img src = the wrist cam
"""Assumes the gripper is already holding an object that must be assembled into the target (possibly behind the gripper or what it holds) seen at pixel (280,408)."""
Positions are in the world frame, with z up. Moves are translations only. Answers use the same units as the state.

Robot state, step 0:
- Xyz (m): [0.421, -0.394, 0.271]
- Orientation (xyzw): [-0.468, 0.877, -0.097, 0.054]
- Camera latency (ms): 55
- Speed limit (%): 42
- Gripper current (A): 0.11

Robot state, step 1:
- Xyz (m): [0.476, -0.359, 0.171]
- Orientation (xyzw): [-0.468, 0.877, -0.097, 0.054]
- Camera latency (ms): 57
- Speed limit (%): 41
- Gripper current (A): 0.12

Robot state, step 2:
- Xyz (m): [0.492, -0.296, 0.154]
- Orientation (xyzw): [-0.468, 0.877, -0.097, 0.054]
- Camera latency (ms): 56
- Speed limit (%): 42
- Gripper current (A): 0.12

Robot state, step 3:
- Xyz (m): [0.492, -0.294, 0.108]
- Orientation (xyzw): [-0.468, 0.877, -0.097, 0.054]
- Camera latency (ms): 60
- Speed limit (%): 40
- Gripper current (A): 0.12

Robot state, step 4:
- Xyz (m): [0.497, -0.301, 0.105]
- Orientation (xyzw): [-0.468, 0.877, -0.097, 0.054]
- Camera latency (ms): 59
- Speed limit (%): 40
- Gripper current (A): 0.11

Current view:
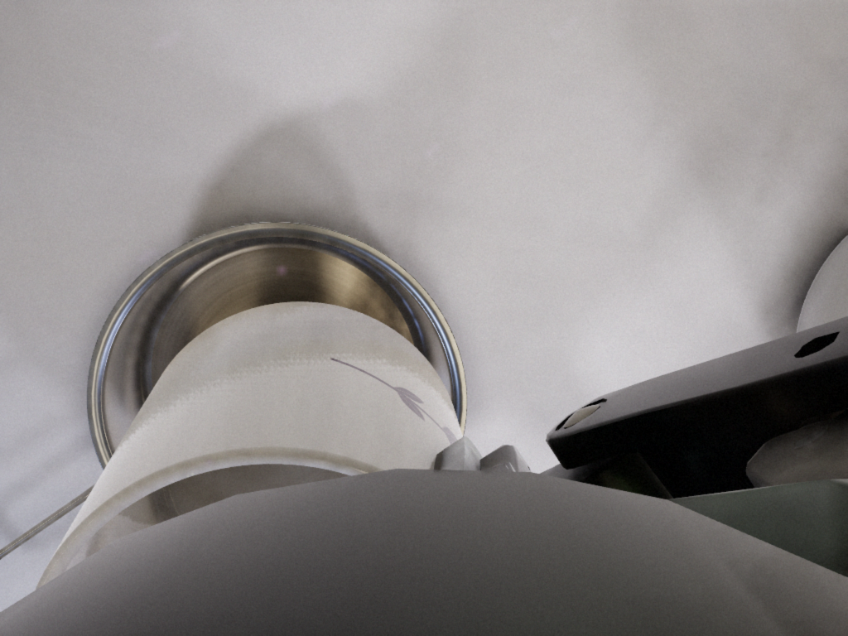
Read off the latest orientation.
[-0.468, 0.877, -0.097, 0.054]
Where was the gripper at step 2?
[0.492, -0.296, 0.154]
